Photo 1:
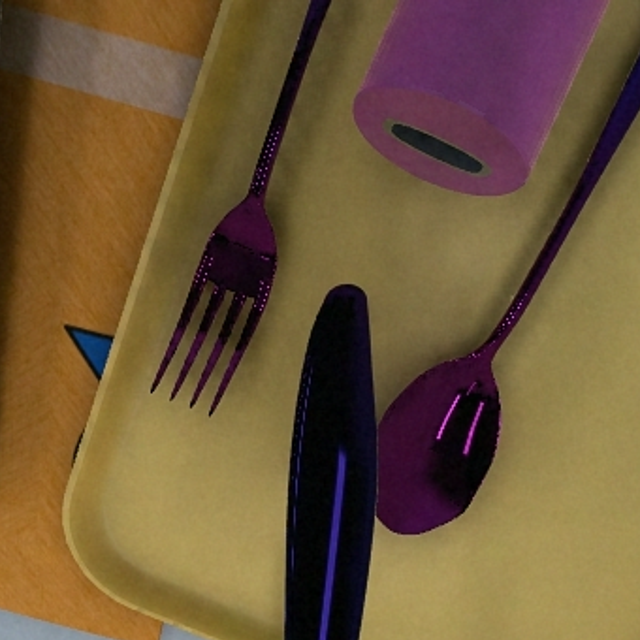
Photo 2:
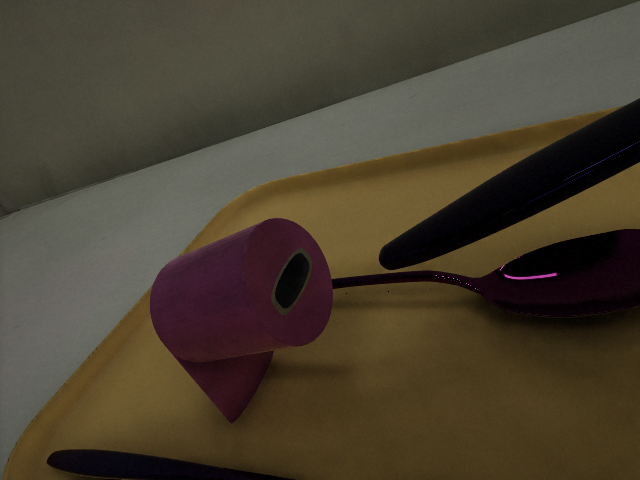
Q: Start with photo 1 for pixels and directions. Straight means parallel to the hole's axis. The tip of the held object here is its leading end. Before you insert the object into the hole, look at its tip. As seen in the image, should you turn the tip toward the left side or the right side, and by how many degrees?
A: The right side, 20 degrees
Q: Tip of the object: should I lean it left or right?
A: Right.
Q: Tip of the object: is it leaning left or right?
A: Left.
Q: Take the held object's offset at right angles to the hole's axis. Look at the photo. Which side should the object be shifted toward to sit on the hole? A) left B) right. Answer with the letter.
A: B
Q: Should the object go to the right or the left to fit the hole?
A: It should go to the right.
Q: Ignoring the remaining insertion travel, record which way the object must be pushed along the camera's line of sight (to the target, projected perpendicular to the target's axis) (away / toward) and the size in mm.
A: Away, 1 mm
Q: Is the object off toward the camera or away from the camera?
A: toward the camera
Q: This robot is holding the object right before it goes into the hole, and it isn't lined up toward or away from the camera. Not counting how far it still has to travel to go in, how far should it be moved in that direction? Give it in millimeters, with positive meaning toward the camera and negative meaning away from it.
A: -1 mm
